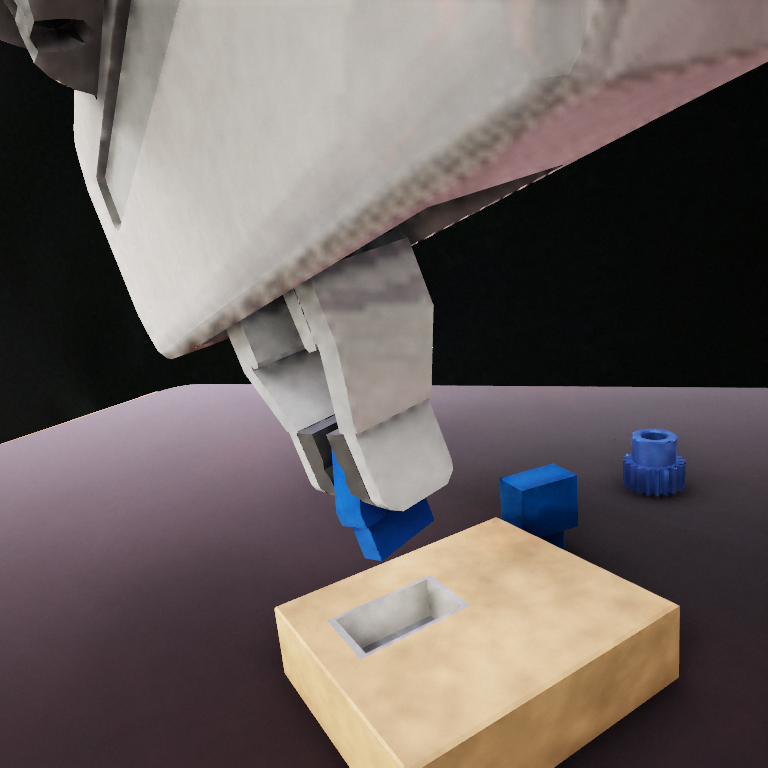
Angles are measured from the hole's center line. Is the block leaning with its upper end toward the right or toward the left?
Its upper end is leaning toward the left.

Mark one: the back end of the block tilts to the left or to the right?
left

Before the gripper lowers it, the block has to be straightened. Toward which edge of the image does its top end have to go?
Right

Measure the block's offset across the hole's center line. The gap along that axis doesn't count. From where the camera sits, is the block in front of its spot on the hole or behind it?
behind

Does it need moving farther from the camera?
No.

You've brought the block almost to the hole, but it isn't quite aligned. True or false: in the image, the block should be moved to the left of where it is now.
True

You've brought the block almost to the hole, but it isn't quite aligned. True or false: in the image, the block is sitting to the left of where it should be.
False

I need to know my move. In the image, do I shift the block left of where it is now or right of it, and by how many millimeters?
Left of it, 2.1 mm

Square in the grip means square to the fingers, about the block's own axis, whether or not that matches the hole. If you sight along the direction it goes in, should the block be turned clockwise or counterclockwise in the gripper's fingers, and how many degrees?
Clockwise, 12 degrees

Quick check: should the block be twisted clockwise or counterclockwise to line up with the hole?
clockwise

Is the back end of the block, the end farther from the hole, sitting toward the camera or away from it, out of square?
Away from it

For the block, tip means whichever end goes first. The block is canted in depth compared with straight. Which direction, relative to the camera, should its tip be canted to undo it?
Away from the camera
